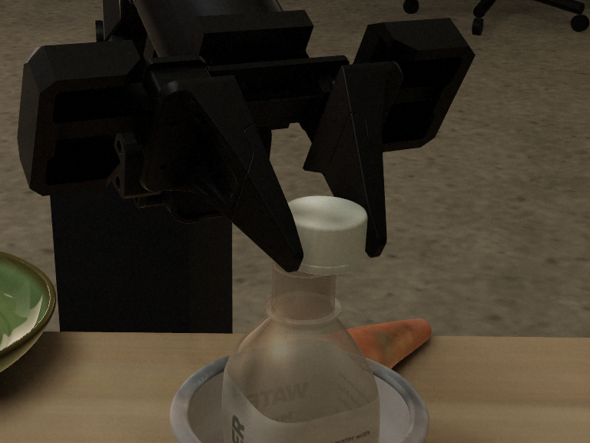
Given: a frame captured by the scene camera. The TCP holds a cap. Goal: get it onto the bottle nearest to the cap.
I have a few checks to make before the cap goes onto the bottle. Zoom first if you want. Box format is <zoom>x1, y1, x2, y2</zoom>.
<zoom>210, 170, 370, 330</zoom>
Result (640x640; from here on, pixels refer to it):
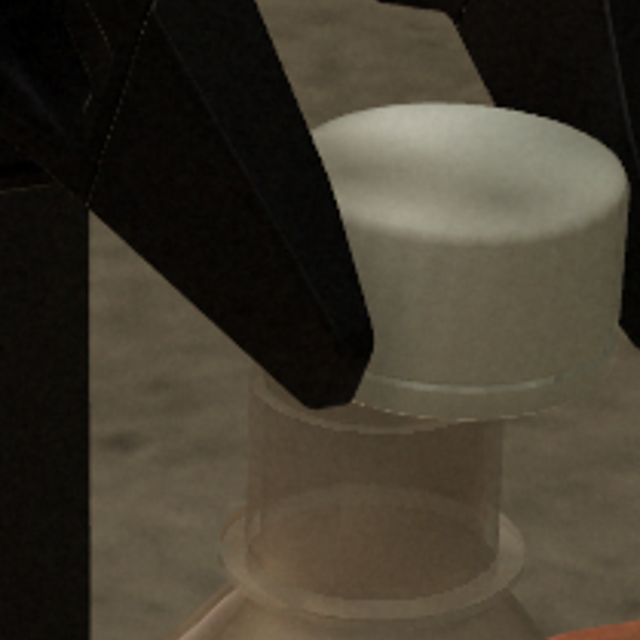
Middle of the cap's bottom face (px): [447, 346]
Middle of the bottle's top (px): [377, 375]
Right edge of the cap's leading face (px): [616, 355]
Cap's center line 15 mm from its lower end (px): [456, 202]
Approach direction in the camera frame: [-0.02, 0.92, 0.39]
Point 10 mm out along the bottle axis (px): [379, 280]
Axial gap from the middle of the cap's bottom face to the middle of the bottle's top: 4.0 mm
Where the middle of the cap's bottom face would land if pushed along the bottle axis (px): [446, 384]
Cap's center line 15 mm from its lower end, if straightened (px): [452, 201]
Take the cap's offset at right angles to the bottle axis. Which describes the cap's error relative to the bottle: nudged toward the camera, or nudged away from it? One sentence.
It's nudged toward the camera.
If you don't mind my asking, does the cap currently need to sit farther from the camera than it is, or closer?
farther
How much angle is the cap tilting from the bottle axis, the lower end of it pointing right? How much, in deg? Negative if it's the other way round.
-2
